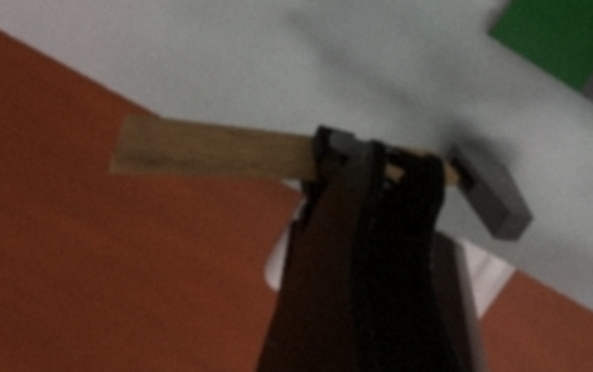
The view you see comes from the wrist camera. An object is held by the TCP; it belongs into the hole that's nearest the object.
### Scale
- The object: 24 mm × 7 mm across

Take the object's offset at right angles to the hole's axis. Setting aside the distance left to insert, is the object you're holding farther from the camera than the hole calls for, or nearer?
Nearer
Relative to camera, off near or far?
Near
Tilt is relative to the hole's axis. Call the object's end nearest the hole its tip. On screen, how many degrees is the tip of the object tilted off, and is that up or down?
6.8°, up
